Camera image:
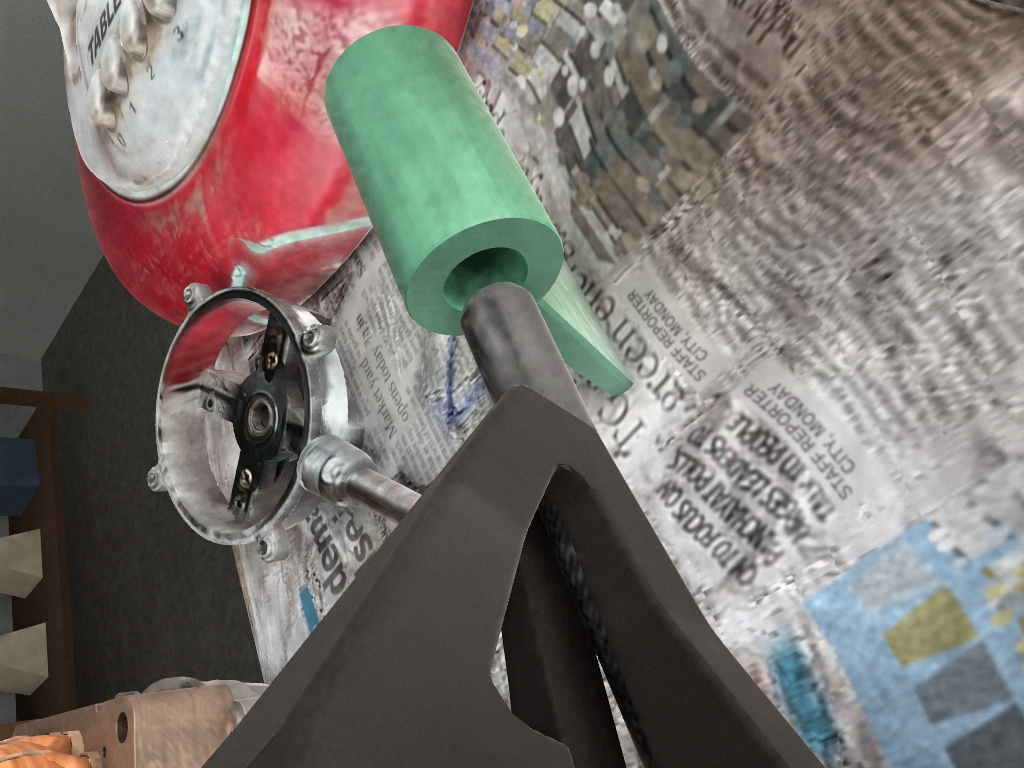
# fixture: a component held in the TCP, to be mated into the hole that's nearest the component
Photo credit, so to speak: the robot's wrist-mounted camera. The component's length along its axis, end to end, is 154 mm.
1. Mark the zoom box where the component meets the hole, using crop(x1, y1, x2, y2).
crop(370, 190, 560, 380)
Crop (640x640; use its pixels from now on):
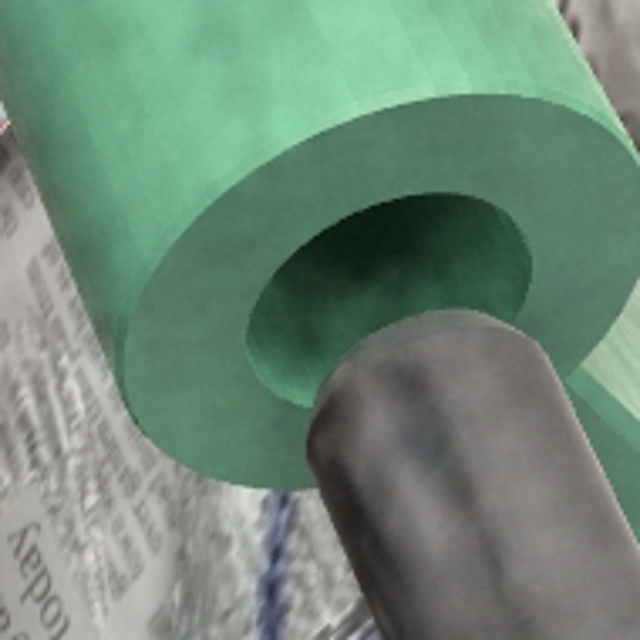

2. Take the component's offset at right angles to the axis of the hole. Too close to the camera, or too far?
Too close.

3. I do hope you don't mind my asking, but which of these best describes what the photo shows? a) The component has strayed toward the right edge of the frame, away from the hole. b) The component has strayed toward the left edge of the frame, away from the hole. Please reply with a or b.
b

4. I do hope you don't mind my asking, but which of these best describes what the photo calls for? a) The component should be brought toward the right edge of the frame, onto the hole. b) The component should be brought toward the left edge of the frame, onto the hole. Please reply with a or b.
a

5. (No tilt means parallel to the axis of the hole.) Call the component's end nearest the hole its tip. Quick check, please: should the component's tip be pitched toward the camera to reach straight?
No

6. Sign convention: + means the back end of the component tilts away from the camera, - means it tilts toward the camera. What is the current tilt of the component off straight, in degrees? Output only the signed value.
+4
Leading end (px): (413,375)
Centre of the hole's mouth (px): (393,305)
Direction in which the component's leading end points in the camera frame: [-0.36, -0.82, 0.45]
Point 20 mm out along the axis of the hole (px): (543,616)
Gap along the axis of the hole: 6 mm
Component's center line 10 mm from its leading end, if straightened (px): (488,533)
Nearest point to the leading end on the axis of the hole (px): (435,393)
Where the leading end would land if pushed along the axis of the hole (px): (370,286)
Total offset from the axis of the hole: 2 mm
